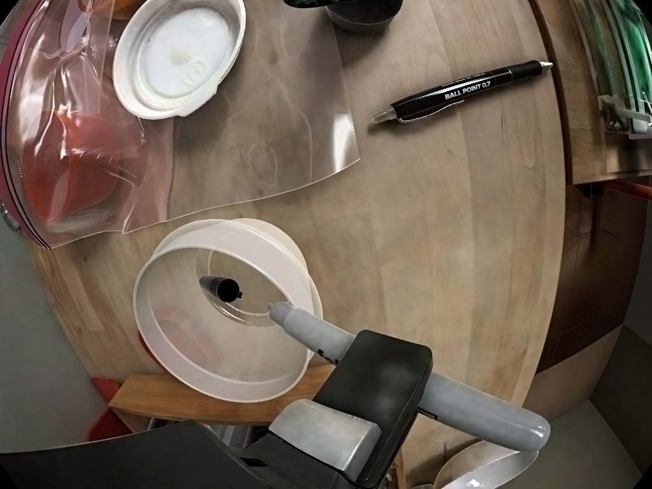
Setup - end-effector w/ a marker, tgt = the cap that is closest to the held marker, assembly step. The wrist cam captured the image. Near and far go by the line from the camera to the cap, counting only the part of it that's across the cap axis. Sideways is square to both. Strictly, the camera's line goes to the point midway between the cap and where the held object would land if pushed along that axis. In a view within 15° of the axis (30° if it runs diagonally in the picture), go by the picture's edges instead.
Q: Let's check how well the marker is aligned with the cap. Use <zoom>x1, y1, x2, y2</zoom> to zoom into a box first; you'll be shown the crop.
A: <zoom>190, 230, 330, 370</zoom>
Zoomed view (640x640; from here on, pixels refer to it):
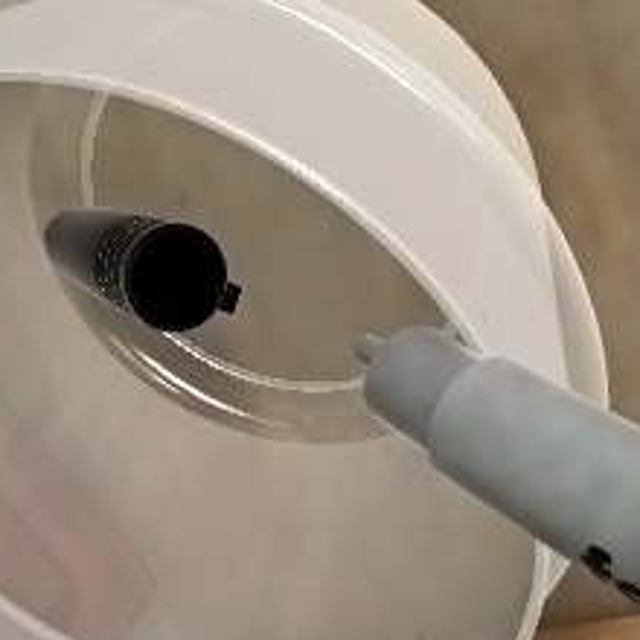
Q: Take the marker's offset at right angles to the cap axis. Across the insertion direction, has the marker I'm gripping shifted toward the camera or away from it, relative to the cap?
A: It has shifted away from the camera.
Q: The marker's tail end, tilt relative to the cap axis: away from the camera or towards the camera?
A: away
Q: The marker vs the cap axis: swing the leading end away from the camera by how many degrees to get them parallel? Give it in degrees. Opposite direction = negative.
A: +12
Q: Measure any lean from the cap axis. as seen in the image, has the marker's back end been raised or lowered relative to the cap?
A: it's been lowered.
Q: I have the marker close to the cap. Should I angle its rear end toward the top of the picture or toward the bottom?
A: Top
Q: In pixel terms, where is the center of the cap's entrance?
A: (177, 279)
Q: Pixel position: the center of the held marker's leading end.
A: (359, 345)
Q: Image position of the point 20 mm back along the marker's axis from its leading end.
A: (507, 436)
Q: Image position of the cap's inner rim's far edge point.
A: (220, 294)
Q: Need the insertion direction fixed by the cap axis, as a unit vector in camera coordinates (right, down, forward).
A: [-0.64, 0.03, 0.77]
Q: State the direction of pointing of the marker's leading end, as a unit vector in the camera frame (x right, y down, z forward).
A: [-0.72, -0.20, 0.67]
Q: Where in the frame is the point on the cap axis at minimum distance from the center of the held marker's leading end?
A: (311, 326)
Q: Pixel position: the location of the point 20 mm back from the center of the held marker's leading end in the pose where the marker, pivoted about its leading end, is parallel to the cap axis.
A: (483, 386)
